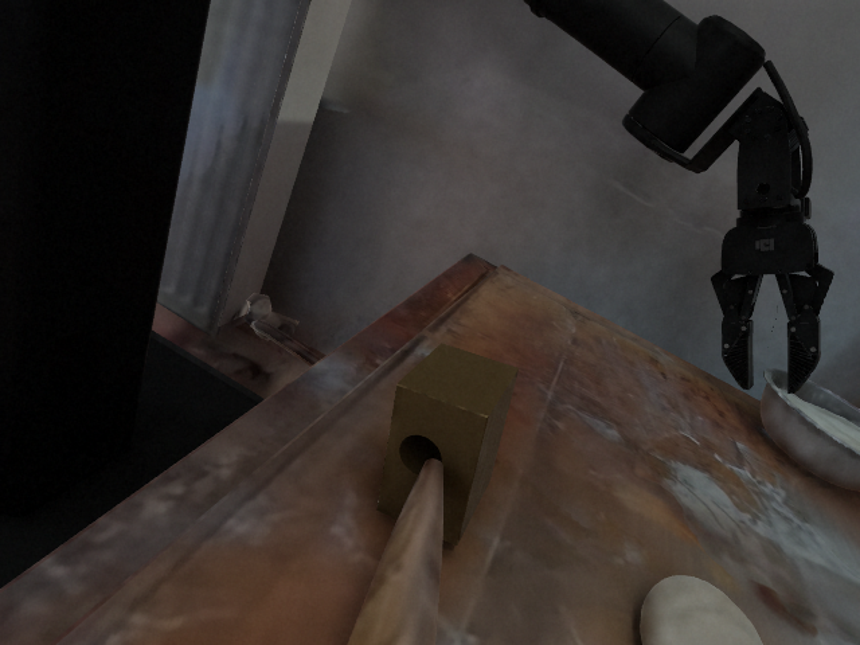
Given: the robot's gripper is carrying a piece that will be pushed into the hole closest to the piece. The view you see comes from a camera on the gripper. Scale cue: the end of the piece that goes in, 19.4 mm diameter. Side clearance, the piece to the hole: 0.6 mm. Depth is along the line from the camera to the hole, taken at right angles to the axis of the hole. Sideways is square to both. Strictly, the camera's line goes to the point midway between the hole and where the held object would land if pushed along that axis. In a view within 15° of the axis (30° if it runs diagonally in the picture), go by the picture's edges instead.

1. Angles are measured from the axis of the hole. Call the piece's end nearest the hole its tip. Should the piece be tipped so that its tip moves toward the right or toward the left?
Its tip should move toward the right.
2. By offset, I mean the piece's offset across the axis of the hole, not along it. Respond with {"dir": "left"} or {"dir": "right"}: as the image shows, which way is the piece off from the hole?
{"dir": "right"}
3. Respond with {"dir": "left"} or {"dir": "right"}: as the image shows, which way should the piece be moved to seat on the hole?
{"dir": "left"}
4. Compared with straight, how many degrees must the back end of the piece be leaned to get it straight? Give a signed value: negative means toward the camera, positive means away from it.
-4°
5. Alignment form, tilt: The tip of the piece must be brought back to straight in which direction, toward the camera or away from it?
The tip must be brought back 4° away from the camera.
